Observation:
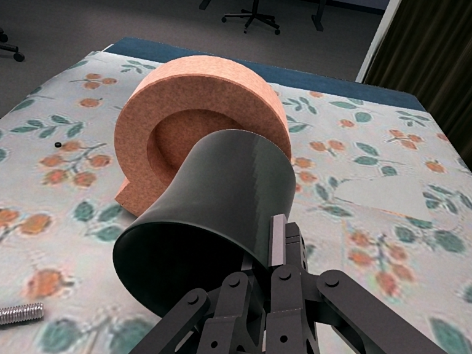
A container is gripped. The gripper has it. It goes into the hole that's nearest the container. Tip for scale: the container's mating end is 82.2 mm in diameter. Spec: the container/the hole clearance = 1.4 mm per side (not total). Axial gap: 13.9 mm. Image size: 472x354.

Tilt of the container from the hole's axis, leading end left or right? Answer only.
right

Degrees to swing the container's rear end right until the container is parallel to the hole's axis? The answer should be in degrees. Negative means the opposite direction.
12

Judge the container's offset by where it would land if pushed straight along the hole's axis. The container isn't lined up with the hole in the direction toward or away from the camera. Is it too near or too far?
Too far

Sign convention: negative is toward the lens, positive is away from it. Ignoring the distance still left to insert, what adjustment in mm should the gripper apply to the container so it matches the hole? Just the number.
-2

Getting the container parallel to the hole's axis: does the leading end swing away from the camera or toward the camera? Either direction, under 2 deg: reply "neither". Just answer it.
neither

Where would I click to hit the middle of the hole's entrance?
(202, 159)

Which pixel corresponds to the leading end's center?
(240, 178)

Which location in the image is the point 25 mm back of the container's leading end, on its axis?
(231, 199)

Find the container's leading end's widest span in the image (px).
111 px

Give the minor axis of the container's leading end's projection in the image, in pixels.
87 px

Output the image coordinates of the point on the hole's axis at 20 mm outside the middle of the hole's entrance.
(198, 175)

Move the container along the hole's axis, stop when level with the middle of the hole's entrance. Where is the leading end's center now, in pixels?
(240, 167)
